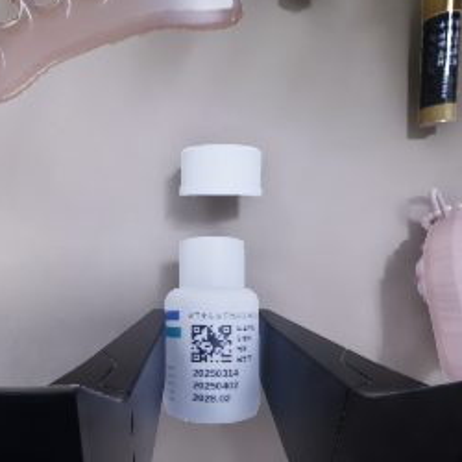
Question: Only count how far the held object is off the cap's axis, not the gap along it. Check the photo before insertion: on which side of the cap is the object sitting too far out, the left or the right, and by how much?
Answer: The left, 2.2 mm

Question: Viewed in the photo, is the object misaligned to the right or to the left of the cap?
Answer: Left

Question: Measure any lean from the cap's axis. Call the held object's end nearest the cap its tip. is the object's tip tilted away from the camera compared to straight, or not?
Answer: yes

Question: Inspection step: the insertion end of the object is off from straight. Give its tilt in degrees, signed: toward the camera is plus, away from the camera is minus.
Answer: -17°

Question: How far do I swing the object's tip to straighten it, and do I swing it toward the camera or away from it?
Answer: 17°, toward the camera
